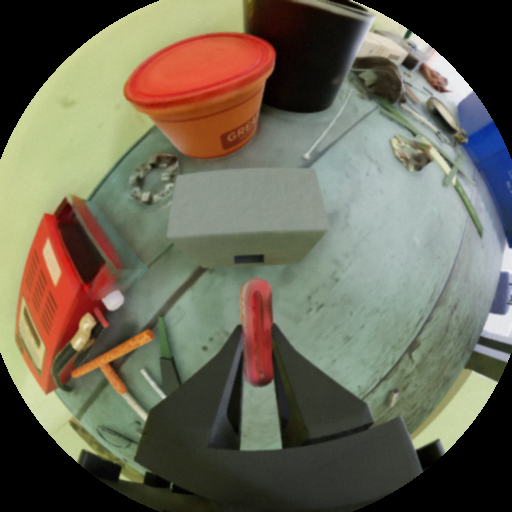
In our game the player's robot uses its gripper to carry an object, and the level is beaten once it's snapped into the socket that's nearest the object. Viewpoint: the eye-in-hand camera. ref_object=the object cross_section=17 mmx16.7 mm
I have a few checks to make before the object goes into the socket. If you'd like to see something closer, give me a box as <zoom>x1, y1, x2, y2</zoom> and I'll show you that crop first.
<zoom>170, 200, 330, 360</zoom>
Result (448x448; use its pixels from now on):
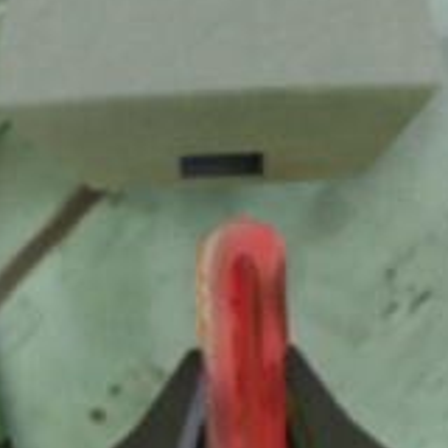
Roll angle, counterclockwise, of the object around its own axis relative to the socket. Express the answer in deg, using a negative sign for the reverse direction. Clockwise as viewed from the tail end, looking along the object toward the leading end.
-9
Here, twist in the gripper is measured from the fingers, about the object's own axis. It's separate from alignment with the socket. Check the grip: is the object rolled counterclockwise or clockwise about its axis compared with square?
Clockwise
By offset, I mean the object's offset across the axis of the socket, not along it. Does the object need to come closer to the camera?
Yes.
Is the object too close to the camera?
No.
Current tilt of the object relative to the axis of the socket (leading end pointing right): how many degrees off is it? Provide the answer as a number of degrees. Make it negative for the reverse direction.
0
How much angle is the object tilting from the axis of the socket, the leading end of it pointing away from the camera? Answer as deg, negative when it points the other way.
-5
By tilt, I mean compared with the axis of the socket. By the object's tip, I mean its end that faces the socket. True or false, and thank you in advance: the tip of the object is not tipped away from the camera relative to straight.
True
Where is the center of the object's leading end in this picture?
(236, 221)
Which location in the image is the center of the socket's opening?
(219, 166)
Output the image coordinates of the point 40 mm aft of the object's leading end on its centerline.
(243, 406)
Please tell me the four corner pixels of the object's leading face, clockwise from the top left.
(209, 224), (217, 218), (266, 217), (252, 223)
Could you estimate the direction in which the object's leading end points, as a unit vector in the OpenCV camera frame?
[-0.04, -0.98, 0.19]
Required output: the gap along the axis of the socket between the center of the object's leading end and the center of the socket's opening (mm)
10.1 mm
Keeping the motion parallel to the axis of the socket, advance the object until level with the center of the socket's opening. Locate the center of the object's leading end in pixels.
(234, 175)
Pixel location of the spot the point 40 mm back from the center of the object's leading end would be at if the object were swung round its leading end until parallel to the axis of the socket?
(245, 409)
